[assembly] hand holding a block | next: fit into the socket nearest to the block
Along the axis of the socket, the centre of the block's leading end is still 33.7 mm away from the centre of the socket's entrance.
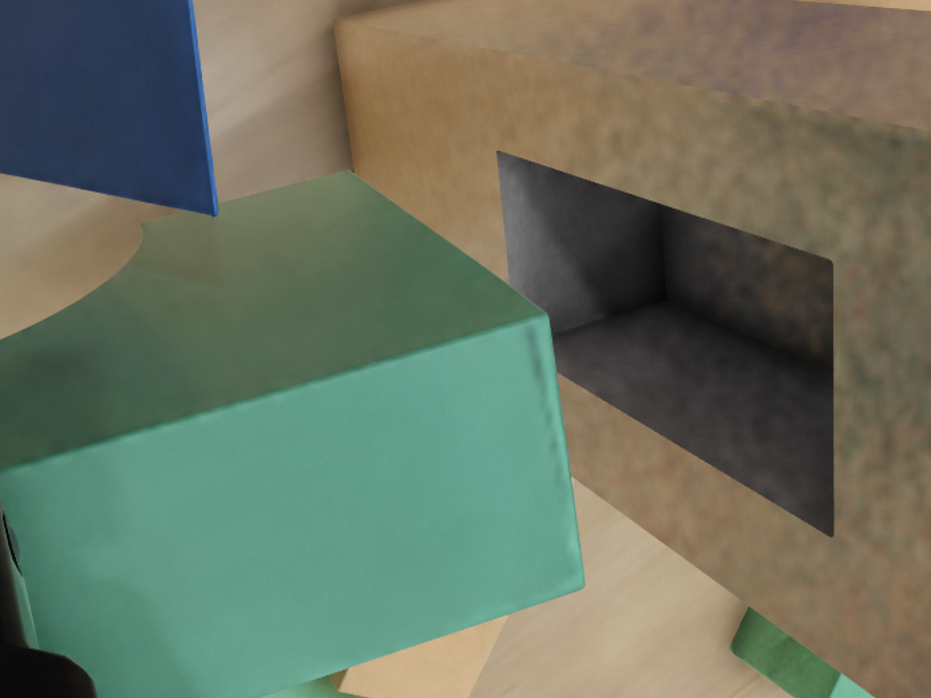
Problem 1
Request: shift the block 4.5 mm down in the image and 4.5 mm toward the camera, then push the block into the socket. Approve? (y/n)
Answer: No. That move goes the wrong way. Tilt the block's rear end 7° toward the camera, pivoting on its leading end. Shift the block 4.5 mm down in the image and 4.5 mm away from the camera. Then slide it straight in.
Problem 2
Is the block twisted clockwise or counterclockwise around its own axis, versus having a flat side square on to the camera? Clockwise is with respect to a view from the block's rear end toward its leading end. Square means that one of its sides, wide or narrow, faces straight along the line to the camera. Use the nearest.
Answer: clockwise
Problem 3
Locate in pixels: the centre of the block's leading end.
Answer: (450, 342)
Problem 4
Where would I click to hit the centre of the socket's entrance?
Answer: (638, 314)
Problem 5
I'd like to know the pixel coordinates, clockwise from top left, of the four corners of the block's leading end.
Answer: (352, 167), (555, 311), (589, 589), (386, 361)
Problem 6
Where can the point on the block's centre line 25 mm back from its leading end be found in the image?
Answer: (285, 390)
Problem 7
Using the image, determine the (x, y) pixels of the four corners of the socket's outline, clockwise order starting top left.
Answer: (496, 149), (833, 260), (834, 539), (515, 347)
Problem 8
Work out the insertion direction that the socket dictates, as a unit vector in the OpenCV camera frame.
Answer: [0.92, -0.26, 0.30]
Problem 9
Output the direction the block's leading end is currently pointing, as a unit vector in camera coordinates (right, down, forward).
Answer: [0.95, -0.26, 0.17]
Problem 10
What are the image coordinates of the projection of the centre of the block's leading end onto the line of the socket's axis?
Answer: (448, 375)
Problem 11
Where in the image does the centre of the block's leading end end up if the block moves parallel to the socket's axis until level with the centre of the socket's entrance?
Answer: (644, 281)
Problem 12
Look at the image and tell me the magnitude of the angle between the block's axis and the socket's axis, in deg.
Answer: 7°
